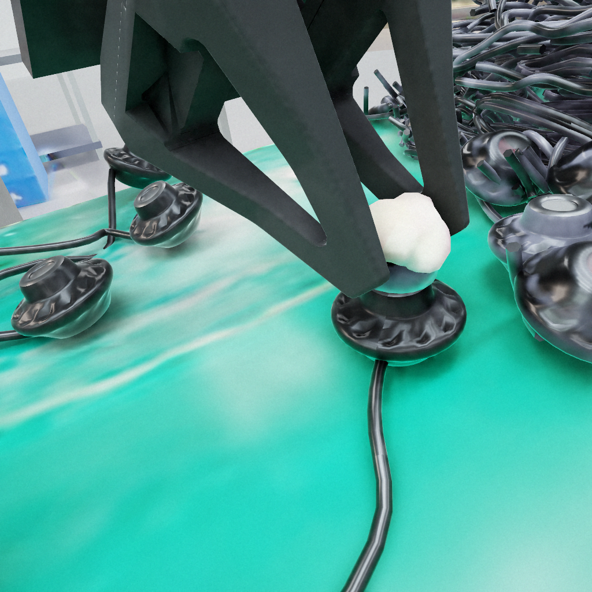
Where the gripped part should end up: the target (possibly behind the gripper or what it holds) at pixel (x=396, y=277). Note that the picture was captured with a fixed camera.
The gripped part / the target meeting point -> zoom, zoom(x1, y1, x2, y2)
zoom(320, 150, 500, 330)
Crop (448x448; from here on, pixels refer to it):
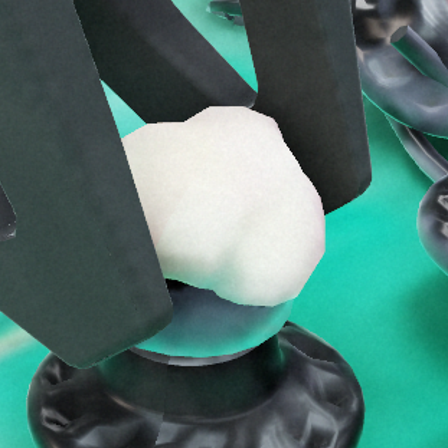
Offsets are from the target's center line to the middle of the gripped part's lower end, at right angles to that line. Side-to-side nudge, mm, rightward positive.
1 mm
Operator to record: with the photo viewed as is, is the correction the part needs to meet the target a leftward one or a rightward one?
Rightward
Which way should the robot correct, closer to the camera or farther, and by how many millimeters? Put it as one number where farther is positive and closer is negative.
+5 mm
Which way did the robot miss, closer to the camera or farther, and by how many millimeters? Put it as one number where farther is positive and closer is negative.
-5 mm
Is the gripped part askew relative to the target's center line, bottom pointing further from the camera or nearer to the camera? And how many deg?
6 degrees further
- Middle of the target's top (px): (190, 317)
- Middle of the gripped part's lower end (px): (177, 281)
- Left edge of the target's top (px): (110, 317)
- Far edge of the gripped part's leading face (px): (179, 217)
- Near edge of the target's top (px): (190, 363)
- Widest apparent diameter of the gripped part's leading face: 232 px
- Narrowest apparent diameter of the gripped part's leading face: 138 px
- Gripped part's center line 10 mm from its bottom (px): (191, 205)
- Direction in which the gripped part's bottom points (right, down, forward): [-0.01, 0.74, 0.68]
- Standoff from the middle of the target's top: 8 mm
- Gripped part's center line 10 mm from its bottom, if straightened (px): (176, 200)
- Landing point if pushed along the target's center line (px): (177, 342)
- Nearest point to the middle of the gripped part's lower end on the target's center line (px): (190, 257)
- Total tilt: 11 degrees
